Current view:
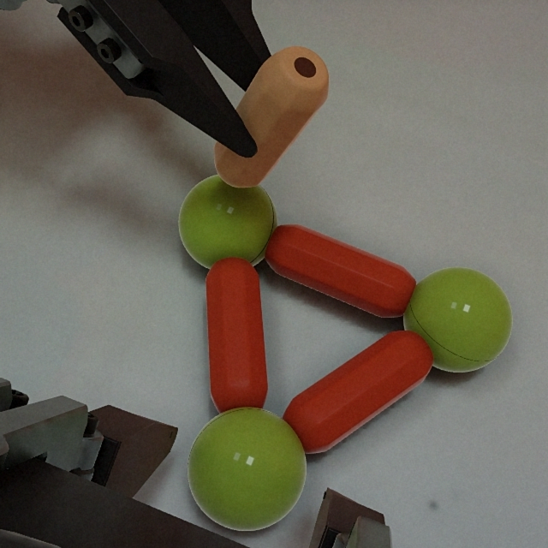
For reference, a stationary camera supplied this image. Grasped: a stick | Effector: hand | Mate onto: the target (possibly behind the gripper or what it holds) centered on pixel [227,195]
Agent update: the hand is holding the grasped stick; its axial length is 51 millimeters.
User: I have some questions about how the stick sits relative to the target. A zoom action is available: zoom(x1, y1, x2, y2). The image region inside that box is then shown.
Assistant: zoom(100, 30, 370, 300)
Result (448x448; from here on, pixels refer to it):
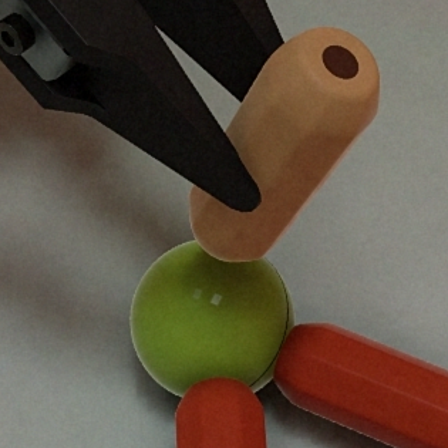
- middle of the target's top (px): (211, 274)
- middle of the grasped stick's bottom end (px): (224, 232)
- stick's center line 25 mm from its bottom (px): (275, 157)
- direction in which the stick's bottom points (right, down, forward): [-0.39, 0.37, 0.85]
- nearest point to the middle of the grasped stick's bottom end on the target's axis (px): (210, 232)
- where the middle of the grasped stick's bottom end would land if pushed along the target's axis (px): (224, 274)
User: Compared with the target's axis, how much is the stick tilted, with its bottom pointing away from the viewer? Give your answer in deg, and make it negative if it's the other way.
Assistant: 5
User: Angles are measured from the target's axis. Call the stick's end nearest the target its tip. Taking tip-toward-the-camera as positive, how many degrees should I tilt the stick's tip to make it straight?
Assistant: 5 degrees
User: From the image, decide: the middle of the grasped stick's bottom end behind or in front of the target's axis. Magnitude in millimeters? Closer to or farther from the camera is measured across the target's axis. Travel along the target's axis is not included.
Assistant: 0.0 mm
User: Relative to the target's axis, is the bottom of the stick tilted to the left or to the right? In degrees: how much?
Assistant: 20 degrees left
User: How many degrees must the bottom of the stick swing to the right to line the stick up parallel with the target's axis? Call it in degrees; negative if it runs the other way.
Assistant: 20
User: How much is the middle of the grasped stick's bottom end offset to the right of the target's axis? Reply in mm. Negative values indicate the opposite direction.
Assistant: 2.6
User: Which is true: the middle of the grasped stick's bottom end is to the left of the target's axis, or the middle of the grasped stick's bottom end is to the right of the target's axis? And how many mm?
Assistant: 2.6 mm right
